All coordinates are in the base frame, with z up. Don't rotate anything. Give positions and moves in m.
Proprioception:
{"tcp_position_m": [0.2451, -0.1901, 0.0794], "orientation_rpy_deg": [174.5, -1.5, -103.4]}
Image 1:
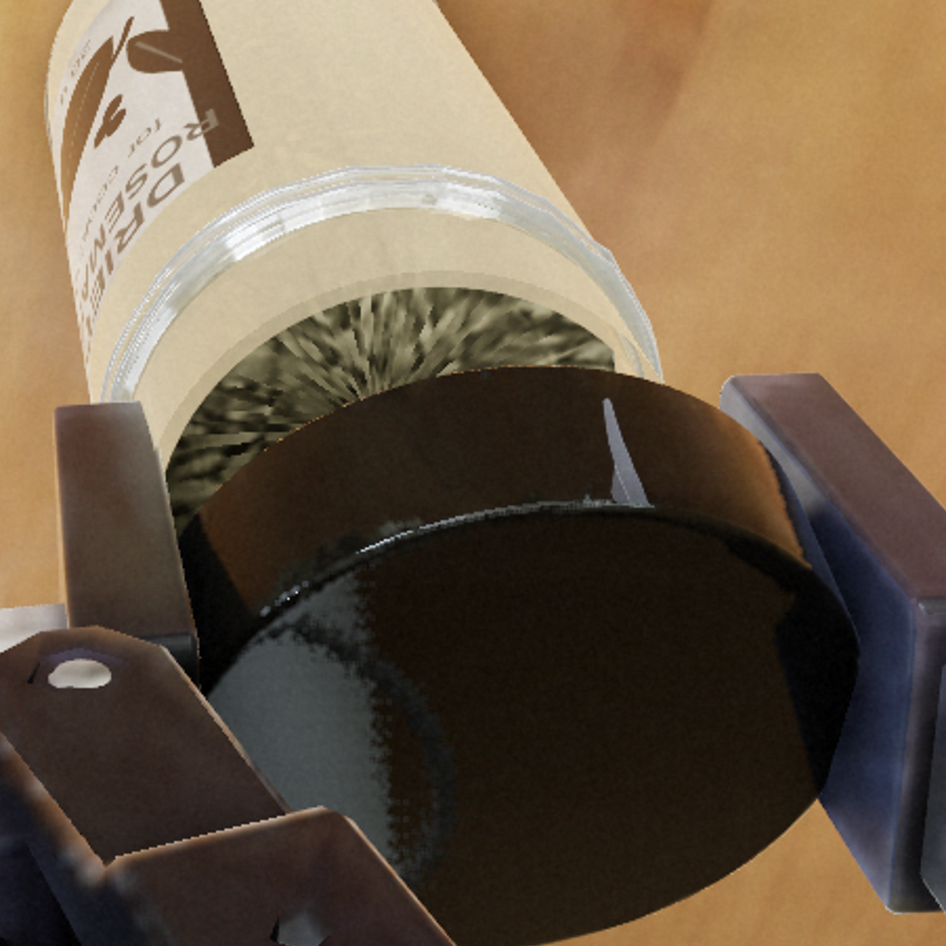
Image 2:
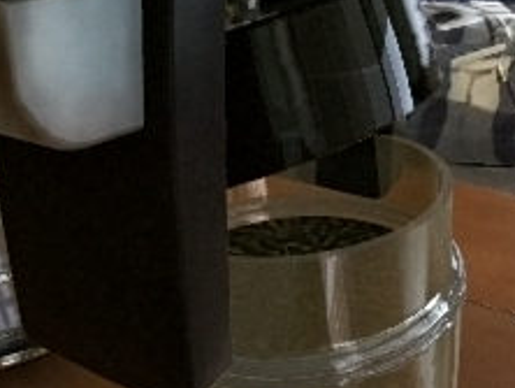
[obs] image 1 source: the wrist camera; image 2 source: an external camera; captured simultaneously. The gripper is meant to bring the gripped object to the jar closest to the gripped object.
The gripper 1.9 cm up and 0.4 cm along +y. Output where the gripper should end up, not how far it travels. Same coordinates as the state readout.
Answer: [0.2451, -0.1861, 0.0984]

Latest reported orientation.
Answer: [174.5, -1.5, -103.4]
